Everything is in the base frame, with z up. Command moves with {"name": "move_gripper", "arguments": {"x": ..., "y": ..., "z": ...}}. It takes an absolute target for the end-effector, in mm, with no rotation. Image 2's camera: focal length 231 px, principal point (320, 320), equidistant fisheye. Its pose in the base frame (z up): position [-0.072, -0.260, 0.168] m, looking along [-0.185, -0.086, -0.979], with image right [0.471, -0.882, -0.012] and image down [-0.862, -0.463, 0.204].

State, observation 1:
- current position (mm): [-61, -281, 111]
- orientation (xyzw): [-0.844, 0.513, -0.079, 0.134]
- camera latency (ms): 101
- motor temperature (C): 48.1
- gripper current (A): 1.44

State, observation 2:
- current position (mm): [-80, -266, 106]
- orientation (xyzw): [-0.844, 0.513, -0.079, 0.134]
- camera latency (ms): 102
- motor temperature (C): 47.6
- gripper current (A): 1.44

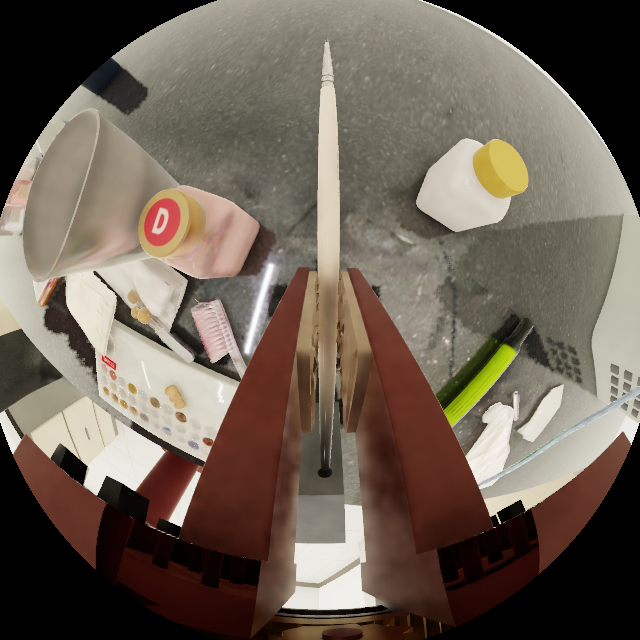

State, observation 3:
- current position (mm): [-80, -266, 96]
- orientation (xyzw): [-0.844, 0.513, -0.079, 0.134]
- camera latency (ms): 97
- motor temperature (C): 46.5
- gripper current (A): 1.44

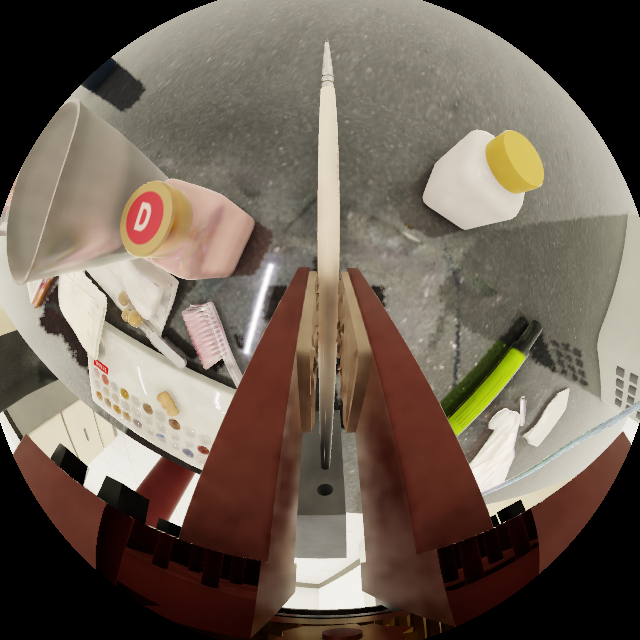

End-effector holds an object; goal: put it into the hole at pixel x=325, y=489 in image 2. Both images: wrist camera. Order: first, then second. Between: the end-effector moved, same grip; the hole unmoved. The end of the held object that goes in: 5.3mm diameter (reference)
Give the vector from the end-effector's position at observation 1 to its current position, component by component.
[-19, 15, -15]
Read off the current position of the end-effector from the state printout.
[-80, -266, 96]
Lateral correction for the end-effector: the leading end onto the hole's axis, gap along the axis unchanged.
{"name": "move_gripper", "arguments": {"x": -80, "y": -266, "z": 105}}
